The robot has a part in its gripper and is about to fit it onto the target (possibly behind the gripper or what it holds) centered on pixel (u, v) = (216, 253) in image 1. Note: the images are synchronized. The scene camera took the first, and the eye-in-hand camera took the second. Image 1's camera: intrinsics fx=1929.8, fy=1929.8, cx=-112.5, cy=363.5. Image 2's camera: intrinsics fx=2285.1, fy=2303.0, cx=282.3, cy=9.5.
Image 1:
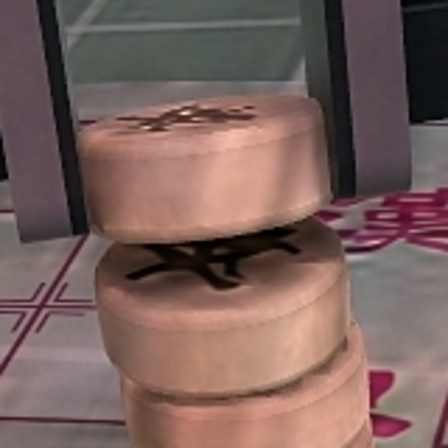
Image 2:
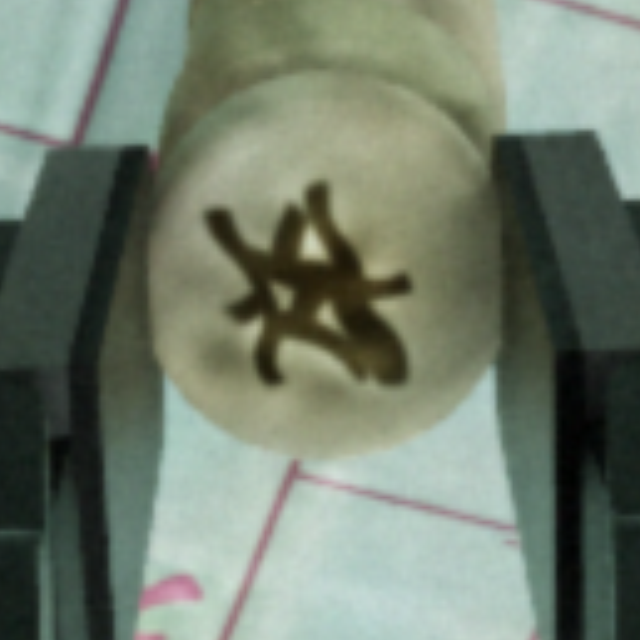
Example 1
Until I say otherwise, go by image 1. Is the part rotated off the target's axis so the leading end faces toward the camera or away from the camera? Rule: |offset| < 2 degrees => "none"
toward
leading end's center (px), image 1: x=208, y=215
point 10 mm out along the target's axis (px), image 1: x=204, y=163
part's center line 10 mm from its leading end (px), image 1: x=196, y=115
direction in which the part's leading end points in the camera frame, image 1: [0.16, 0.96, 0.25]
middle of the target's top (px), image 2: x=328, y=203
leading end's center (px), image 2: x=324, y=240
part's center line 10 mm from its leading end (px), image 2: x=325, y=289
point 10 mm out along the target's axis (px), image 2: x=328, y=285
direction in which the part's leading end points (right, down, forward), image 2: [0.01, -0.22, 0.98]
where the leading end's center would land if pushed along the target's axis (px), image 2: x=324, y=205
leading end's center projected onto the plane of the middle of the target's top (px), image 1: x=213, y=254
